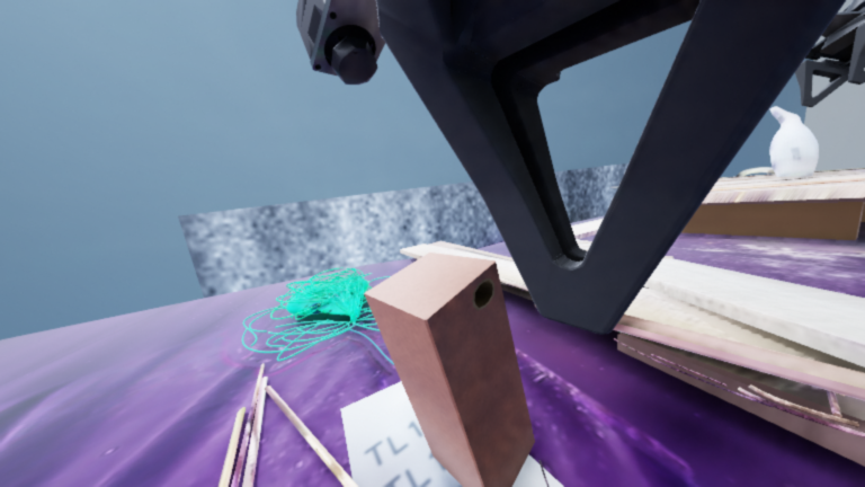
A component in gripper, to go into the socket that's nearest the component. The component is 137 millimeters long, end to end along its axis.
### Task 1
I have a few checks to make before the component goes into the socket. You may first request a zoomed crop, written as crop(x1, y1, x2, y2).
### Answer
crop(380, 100, 690, 410)
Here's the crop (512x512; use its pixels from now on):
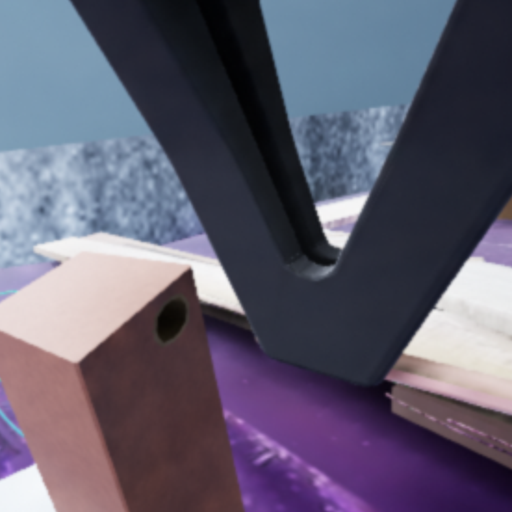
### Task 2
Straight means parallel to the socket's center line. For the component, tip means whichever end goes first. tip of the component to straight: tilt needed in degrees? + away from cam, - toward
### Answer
+3°
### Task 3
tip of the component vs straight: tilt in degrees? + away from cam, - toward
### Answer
-3°
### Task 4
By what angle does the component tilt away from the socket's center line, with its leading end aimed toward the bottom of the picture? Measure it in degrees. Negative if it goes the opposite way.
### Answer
-2
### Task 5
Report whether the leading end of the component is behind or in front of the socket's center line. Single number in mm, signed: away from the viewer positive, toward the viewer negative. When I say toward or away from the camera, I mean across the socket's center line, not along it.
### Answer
-1.3
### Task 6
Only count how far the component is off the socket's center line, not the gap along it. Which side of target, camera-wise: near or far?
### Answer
Near.
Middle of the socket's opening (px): x=172, y=319
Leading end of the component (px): x=262, y=331
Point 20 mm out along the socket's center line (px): x=277, y=345
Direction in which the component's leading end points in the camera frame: [-0.70, -0.10, 0.71]
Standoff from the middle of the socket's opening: 17.9 mm
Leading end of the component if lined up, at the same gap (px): x=264, y=342
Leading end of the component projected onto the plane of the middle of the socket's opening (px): x=170, y=309
